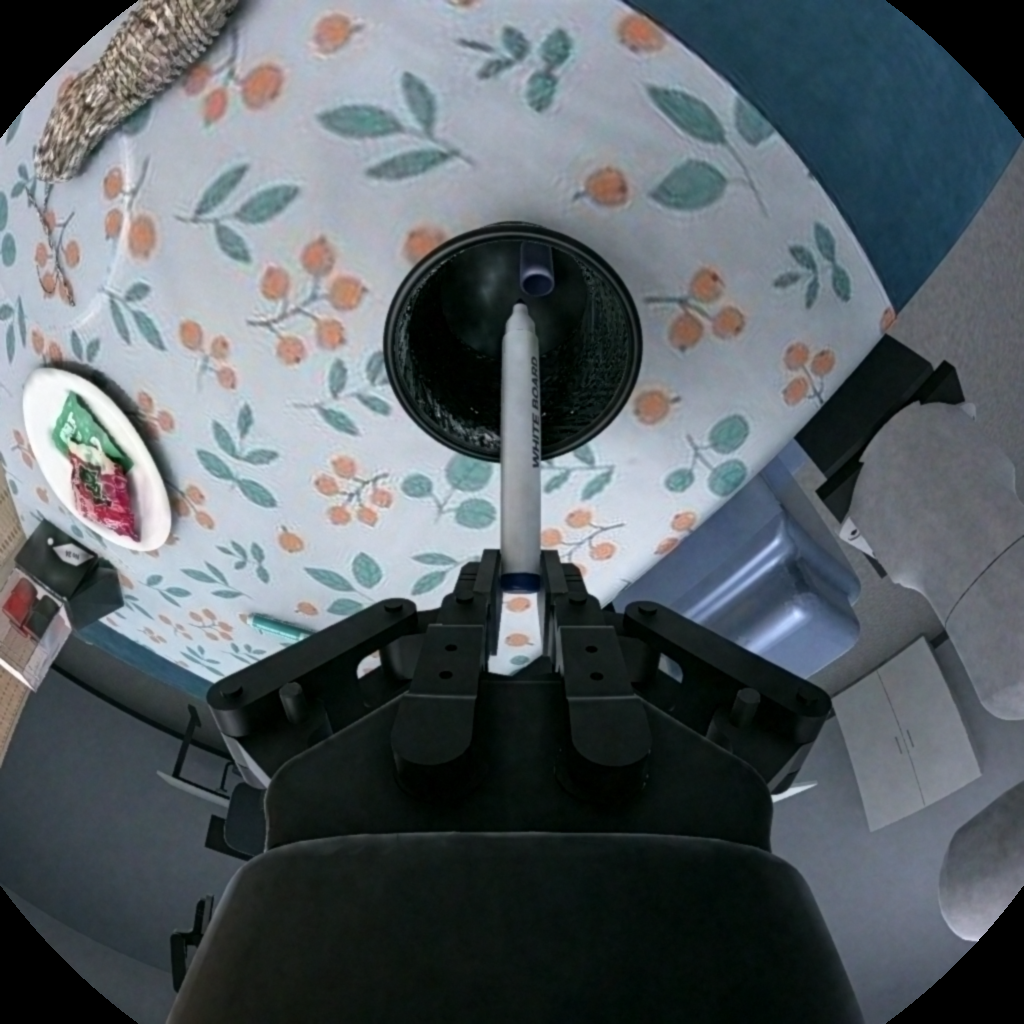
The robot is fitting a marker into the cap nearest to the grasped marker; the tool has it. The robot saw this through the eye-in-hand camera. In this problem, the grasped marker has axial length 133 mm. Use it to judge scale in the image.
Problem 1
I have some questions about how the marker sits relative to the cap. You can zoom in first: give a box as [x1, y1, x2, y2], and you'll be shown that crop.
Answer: [480, 240, 590, 350]
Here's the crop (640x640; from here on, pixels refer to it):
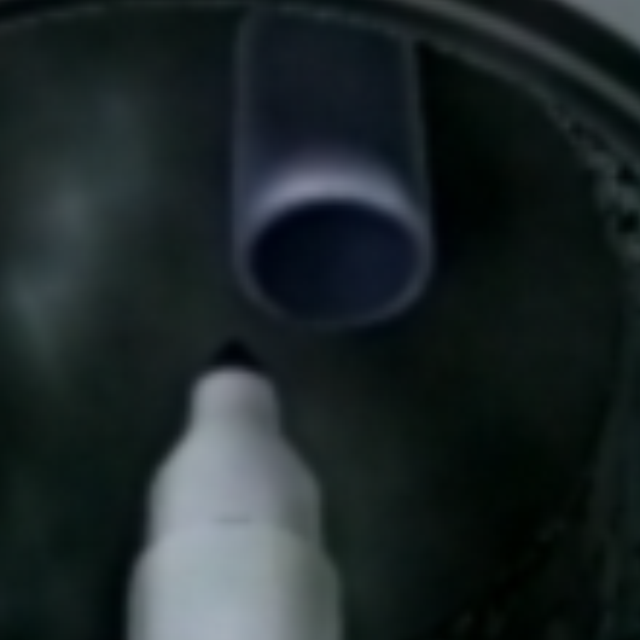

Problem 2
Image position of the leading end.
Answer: (233, 346)

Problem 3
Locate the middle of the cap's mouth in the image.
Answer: (333, 262)

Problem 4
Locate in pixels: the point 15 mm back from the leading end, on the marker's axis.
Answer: (234, 479)

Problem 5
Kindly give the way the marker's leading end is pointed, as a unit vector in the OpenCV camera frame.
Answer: [0.01, -0.95, 0.31]

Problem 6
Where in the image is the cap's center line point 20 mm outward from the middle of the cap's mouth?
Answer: (340, 438)

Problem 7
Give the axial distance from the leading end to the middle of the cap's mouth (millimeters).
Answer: 6

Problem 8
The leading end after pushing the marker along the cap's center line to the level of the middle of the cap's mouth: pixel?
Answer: (233, 296)

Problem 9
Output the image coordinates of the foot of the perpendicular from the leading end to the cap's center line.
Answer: (335, 312)

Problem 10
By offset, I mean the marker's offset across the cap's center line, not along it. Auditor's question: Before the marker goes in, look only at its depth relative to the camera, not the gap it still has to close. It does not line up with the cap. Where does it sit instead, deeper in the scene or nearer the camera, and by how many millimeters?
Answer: Deeper in the scene, 4 mm

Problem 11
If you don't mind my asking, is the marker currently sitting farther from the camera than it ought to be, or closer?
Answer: farther

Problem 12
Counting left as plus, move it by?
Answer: -8 mm
